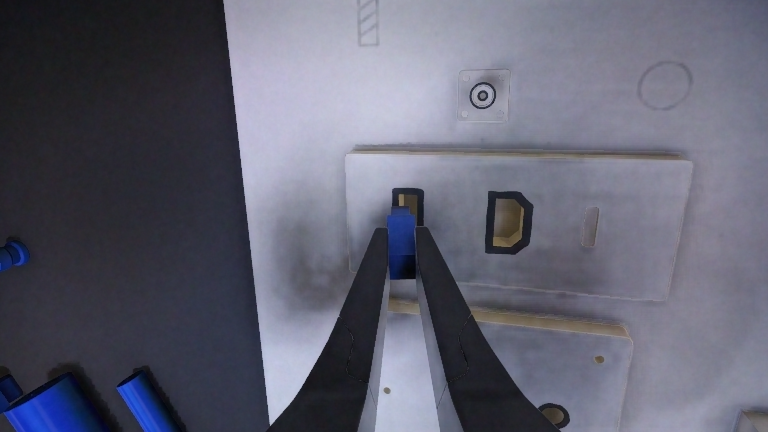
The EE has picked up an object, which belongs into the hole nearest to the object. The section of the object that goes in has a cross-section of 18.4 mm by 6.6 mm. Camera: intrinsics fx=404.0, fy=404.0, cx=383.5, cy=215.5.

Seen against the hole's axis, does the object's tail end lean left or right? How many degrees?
13 deg right

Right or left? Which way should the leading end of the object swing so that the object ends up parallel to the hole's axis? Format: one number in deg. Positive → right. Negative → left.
13

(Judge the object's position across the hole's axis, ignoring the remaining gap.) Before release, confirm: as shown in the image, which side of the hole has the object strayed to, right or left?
Left

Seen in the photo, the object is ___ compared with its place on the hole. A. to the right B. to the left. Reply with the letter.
B

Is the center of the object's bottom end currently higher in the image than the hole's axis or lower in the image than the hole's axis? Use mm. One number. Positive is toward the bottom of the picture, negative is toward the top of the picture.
2.4

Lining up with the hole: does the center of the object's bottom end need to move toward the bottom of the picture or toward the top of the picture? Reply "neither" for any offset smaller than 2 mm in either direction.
Up

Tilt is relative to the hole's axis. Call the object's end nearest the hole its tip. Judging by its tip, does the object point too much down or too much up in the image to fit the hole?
up

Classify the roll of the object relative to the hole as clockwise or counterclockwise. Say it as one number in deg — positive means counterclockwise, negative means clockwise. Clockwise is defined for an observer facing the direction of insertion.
0

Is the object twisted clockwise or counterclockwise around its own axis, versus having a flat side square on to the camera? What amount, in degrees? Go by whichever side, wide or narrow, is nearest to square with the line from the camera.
2 deg clockwise

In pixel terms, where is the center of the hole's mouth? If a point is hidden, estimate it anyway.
(407, 219)

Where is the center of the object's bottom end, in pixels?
(400, 227)

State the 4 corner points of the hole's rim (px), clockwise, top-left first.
(398, 194), (417, 194), (417, 243), (398, 242)

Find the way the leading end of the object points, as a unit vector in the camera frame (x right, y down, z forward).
[0.01, -0.48, 0.88]

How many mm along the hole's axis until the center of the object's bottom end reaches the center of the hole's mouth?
3.3 mm

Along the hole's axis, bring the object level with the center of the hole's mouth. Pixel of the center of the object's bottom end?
(402, 224)
